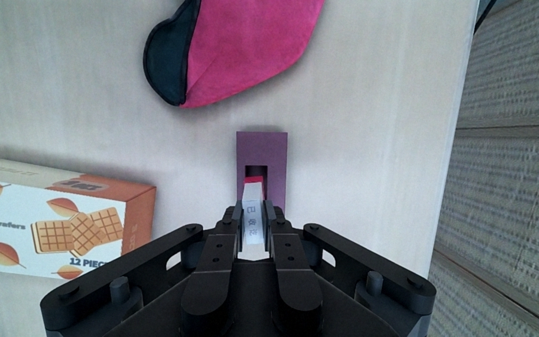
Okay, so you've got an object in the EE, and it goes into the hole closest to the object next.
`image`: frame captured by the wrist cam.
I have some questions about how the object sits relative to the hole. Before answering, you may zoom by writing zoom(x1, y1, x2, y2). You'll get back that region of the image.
zoom(190, 140, 300, 250)
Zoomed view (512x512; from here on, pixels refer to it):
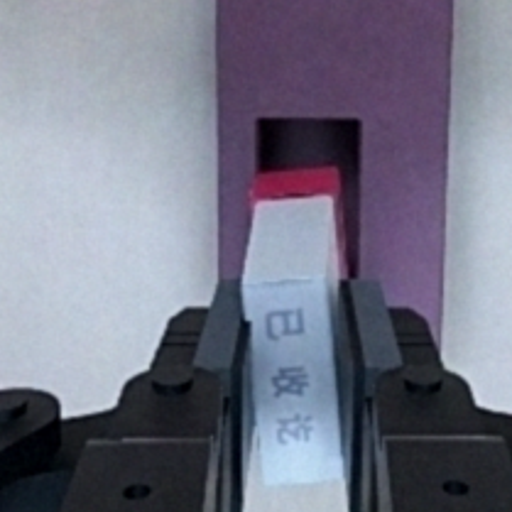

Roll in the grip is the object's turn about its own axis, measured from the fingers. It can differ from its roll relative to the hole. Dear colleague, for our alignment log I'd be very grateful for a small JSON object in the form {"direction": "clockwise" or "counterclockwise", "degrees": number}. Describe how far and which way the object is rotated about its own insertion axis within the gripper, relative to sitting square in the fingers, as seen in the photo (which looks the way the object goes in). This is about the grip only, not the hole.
{"direction": "counterclockwise", "degrees": 6}

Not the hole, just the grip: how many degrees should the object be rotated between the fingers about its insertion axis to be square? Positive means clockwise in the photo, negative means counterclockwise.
6°

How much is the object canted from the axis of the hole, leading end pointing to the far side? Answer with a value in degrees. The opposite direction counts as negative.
0

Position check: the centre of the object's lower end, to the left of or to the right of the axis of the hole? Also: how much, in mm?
0 mm

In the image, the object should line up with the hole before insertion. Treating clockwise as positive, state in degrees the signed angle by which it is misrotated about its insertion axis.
-6°

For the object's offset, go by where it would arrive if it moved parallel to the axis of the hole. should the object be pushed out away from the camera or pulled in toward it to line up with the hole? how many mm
pulled in toward the camera, 7 mm

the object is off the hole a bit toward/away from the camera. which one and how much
away, 7 mm

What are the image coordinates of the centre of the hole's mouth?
(308, 213)

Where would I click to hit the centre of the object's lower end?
(305, 254)

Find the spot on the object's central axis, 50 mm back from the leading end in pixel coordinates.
(297, 345)

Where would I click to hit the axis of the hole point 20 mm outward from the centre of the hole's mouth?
(306, 239)

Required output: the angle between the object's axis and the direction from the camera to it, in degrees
17°

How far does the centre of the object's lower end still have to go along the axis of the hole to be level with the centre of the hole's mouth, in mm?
Can't tell exactly from nearly end-on: probably 0 to 18 mm. A side view would help.

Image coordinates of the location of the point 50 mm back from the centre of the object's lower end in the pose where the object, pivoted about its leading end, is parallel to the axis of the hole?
(300, 346)

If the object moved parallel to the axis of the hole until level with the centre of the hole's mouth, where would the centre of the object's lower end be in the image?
(305, 244)
